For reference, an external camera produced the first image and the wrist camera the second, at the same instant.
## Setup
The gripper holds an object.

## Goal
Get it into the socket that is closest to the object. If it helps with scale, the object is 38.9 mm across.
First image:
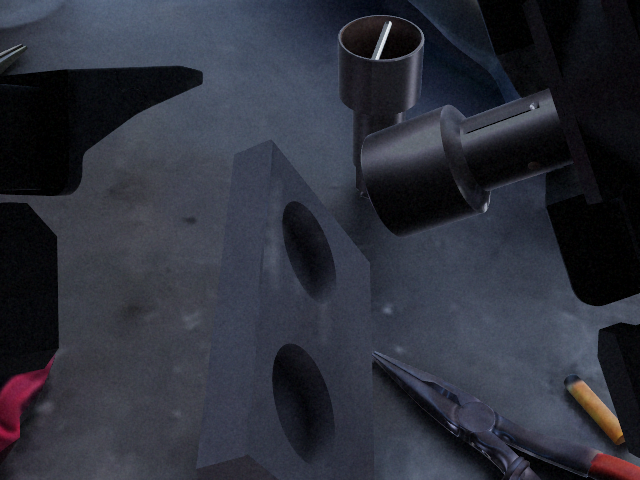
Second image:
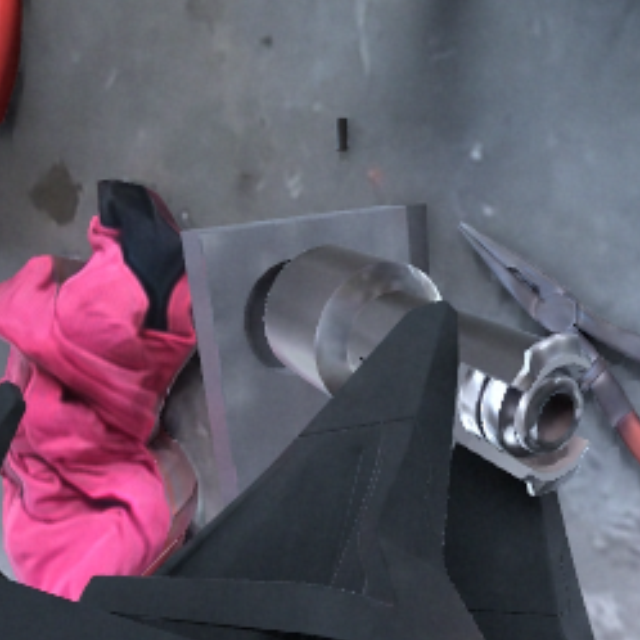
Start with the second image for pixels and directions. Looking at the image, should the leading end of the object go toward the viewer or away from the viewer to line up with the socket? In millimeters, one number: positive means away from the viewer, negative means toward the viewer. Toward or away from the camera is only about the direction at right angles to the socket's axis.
+12.5

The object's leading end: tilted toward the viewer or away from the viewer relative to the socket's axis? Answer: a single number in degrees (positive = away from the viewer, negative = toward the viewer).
+1

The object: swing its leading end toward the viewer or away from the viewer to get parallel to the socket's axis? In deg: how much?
Toward, 1°

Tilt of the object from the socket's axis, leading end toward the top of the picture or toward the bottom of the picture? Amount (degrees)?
Up, 6°
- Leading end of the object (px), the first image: [387, 185]
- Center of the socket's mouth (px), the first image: [310, 252]
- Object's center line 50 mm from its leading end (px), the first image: [519, 140]
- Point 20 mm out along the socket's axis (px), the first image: [357, 235]
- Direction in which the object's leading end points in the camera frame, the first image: [-0.84, 0.28, 0.47]
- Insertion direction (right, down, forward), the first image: [-0.87, 0.31, 0.38]
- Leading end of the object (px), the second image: [326, 311]
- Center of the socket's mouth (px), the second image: [298, 317]
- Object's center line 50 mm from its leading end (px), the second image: [430, 359]
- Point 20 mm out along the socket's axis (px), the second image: [328, 325]
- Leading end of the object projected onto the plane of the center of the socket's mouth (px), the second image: [269, 298]
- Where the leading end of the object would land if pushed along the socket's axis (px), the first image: [297, 219]

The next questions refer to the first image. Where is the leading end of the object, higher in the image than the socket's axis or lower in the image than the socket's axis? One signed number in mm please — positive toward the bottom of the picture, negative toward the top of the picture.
-13.1

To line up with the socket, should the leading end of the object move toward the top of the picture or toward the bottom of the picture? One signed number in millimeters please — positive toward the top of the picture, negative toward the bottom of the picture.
-13.1

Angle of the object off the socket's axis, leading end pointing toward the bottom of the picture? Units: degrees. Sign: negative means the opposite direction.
-1
